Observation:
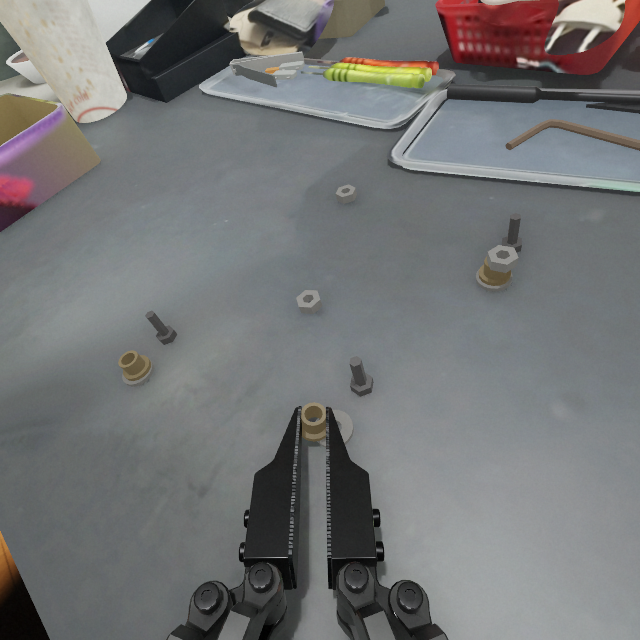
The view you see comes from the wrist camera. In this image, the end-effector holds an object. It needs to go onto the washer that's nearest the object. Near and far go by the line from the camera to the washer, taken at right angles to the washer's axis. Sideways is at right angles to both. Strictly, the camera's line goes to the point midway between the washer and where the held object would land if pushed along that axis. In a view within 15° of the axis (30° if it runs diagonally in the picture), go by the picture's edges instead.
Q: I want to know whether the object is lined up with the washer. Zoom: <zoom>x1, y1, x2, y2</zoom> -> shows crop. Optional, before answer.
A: <zoom>240, 370, 350, 480</zoom>
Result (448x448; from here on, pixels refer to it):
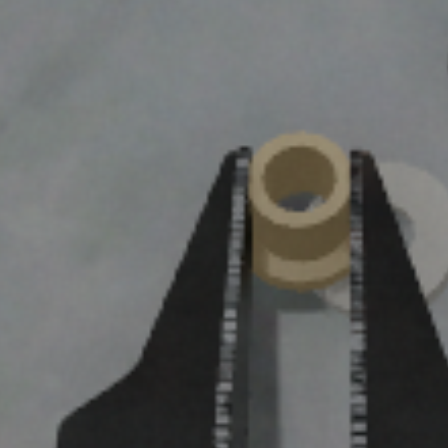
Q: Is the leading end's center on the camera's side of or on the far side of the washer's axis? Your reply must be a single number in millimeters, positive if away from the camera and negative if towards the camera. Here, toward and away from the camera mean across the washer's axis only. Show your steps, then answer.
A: Leading end at (303, 224), washer at (379, 235)
Gap along the axis ≈ 2.0 mm
Pushed straight on, it lands at (307, 233)
Its miss has a component of 34.7 px away from the camera
Scale that way ≈ 9.24 px/mm
Offset = 34.7 / 9.24 = 3.8 mm
So: 3.8
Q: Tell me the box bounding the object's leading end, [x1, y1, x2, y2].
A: [232, 161, 373, 290]
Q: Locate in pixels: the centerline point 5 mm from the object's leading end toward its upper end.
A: (301, 199)
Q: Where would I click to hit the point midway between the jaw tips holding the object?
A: (301, 147)
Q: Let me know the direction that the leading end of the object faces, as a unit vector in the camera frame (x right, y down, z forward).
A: [0.03, 0.66, 0.75]
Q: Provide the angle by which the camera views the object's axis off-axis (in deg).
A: 28°
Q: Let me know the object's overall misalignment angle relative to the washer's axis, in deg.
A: 11°
